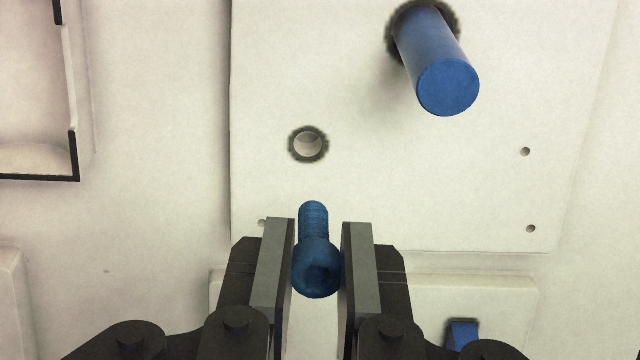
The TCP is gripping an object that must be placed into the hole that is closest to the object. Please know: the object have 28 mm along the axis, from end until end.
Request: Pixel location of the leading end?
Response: (313, 212)

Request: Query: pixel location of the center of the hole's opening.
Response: (307, 144)

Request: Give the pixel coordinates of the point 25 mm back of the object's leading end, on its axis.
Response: (316, 270)

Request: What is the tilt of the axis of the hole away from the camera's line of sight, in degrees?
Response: 27°

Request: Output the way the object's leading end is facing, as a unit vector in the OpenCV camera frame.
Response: [-0.04, -0.50, 0.86]

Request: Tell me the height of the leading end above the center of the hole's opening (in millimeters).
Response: 44 mm

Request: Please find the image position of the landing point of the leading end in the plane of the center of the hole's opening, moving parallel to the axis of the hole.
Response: (307, 136)

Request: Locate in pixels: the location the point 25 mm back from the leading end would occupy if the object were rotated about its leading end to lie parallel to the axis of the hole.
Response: (317, 270)

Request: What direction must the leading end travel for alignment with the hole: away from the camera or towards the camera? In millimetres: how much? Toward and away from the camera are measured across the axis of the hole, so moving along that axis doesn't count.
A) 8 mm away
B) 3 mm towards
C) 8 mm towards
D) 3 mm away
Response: D

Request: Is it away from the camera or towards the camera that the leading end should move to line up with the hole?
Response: away
